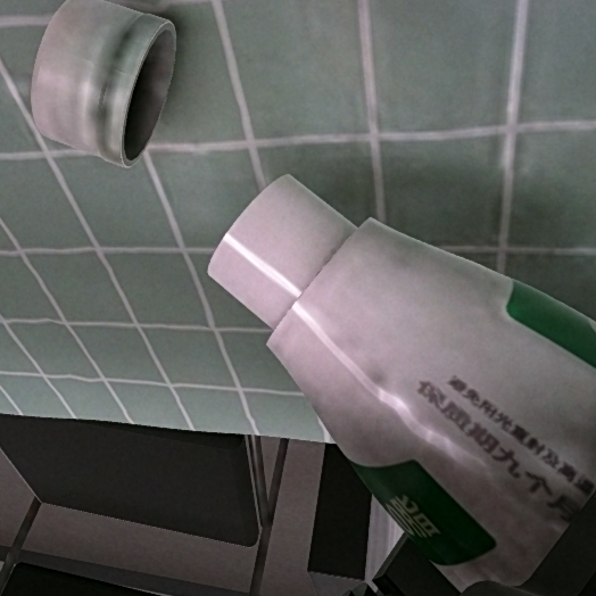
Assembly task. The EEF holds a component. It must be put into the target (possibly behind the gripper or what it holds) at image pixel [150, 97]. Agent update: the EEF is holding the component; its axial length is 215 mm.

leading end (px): (250, 226)
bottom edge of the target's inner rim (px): (129, 161)
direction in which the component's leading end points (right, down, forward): [-0.76, -0.62, 0.18]
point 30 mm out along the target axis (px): (262, 136)
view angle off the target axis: 76.5 degrees
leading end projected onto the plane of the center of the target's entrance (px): (110, 177)
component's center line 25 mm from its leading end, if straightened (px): (351, 261)
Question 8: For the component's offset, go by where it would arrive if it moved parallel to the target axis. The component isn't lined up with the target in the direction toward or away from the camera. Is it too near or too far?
Too near
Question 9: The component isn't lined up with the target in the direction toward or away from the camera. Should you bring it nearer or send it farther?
Farther
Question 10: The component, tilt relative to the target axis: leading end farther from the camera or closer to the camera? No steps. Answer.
farther
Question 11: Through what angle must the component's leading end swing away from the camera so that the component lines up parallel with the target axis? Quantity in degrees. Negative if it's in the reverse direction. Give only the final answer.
-13.8
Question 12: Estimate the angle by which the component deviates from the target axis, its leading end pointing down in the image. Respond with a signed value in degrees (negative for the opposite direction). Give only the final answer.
-18.5
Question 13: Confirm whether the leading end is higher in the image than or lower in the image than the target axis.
lower
